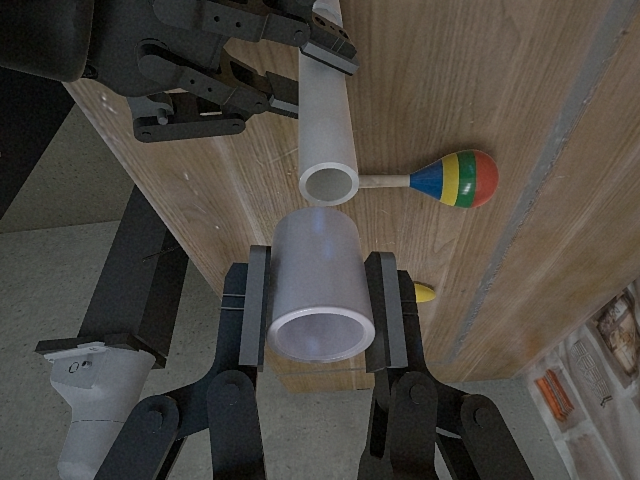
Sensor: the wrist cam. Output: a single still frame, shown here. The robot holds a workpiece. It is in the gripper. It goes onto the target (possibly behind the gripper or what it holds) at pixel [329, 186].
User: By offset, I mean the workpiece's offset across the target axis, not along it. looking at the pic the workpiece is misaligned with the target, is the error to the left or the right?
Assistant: to the left

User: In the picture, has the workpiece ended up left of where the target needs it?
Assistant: Yes

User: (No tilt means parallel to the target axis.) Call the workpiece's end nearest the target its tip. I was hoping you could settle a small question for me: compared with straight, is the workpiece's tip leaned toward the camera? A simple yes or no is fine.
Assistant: No

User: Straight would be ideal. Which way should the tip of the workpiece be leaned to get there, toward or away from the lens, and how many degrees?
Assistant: Toward the lens, 8°
